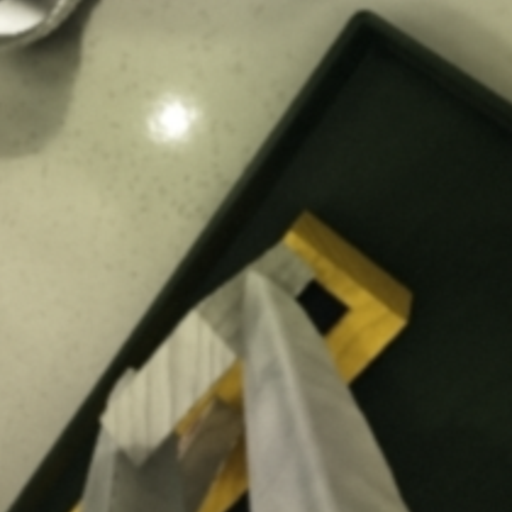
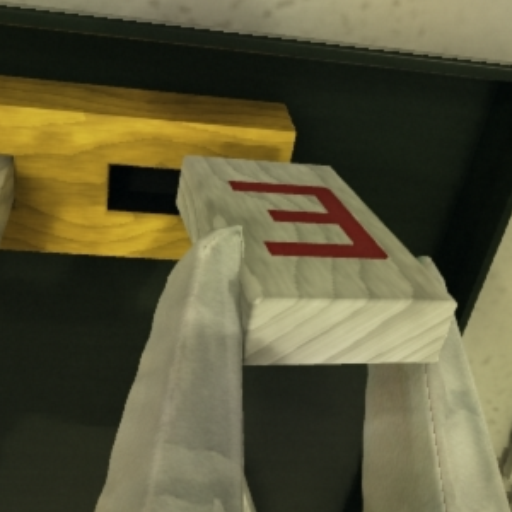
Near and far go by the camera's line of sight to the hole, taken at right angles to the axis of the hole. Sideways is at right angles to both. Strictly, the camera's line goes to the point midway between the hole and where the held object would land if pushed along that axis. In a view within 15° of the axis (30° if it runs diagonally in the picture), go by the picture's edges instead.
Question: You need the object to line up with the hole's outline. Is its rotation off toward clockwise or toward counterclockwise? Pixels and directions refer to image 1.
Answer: It's off toward clockwise.
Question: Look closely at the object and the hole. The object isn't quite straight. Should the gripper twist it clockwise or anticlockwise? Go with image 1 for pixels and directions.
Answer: anticlockwise
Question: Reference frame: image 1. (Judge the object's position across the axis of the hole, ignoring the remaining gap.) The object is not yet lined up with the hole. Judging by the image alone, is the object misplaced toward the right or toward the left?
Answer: Toward the left
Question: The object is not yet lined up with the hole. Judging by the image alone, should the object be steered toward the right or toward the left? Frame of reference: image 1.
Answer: Toward the right
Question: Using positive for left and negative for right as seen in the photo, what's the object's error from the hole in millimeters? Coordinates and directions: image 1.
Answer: +13.1 mm
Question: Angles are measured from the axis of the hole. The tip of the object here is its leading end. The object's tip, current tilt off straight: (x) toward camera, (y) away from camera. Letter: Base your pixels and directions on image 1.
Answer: y
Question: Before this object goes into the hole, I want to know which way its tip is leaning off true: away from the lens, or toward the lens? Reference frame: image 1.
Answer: Away from the lens
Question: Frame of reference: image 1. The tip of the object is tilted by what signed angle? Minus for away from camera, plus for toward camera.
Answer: -8°
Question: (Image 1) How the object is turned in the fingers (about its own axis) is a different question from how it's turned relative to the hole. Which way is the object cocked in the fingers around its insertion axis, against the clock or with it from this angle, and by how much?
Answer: Against the clock, 12°
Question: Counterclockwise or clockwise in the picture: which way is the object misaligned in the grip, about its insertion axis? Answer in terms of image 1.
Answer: counterclockwise
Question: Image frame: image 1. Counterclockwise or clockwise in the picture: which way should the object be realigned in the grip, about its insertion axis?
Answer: clockwise
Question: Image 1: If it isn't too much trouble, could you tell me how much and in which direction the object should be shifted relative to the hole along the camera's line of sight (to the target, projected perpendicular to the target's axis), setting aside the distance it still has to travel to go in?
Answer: 16.0 mm away from the camera
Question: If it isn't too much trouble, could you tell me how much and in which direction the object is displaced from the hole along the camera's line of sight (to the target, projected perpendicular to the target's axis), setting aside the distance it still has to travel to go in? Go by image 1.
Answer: 16.0 mm toward the camera
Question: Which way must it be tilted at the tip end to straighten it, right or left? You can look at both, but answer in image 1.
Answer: left
